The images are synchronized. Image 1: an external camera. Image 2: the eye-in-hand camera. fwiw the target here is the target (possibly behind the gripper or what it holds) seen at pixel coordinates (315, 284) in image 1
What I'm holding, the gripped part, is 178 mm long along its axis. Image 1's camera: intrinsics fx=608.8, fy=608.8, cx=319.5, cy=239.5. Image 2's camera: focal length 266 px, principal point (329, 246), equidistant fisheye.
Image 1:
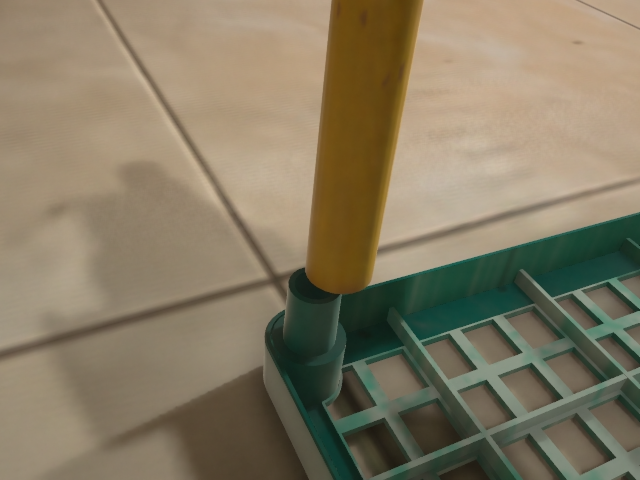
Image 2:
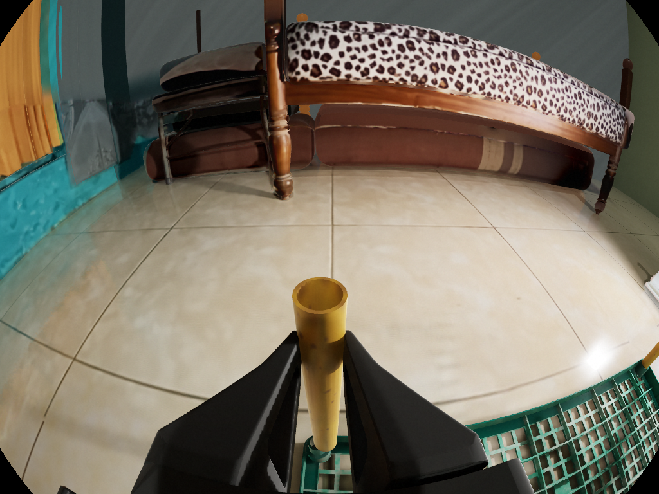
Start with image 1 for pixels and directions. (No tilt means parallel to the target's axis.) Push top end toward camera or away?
toward
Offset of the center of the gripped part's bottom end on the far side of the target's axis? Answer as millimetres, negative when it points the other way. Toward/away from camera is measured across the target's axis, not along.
+4.4
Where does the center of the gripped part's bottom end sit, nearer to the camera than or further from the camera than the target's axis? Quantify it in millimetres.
Further, 4.4 mm
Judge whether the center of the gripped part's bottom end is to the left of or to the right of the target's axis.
Right
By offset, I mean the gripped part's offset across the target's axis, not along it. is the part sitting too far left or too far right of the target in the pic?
too far right
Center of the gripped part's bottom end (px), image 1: (338, 271)
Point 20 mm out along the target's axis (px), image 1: (322, 230)
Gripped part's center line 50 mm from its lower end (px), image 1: (361, 112)
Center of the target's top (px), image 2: (316, 442)
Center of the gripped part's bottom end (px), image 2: (325, 441)
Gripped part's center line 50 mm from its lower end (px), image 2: (324, 423)
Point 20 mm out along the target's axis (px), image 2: (315, 436)
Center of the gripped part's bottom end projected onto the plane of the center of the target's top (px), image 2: (325, 442)
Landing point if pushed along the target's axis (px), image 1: (337, 277)
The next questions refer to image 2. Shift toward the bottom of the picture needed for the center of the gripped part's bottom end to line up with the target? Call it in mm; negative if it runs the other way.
+0.2
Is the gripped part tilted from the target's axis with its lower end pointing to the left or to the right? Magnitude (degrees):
Left, 0.8°
